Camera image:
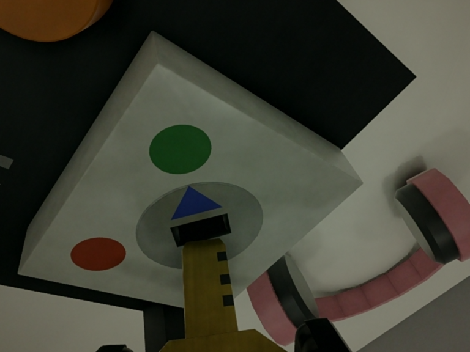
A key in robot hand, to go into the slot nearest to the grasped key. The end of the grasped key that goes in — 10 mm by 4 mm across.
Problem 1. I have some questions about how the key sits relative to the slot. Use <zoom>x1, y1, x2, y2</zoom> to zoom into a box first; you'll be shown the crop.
<zoom>130, 172, 310, 352</zoom>
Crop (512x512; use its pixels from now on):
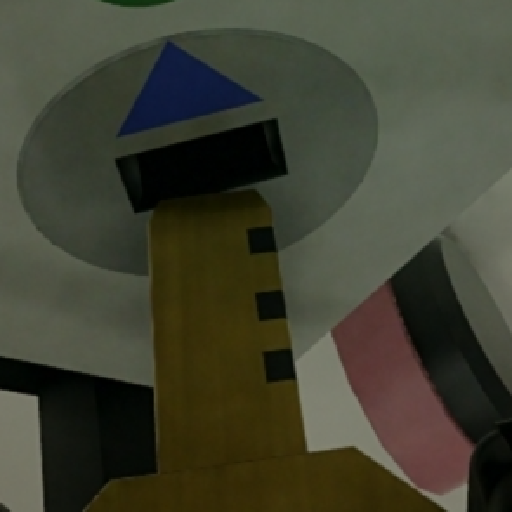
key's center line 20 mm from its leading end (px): x=230, y=423
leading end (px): x=208, y=200
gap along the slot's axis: 1.4 mm
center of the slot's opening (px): x=204, y=166
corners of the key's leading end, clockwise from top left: x=151, y=195, x=261, y=181, x=262, y=205, x=155, y=218
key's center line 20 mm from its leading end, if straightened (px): x=254, y=421
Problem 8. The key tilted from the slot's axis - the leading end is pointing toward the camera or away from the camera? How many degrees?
away, 1.1 degrees
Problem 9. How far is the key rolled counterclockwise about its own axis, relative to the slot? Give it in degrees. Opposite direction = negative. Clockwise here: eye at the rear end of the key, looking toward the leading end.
-6.2
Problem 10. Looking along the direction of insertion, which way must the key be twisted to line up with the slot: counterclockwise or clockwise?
counterclockwise
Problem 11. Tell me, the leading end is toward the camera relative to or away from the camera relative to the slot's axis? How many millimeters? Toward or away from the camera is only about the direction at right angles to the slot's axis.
away, 2.6 mm
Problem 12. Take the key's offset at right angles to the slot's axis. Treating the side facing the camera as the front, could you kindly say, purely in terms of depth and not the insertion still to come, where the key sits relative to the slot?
Behind it
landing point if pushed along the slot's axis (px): x=205, y=187
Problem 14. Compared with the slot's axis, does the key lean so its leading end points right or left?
right
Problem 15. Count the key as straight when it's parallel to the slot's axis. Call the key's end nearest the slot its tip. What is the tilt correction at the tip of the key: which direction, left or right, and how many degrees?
Left, 4.8°
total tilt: 4.9 degrees
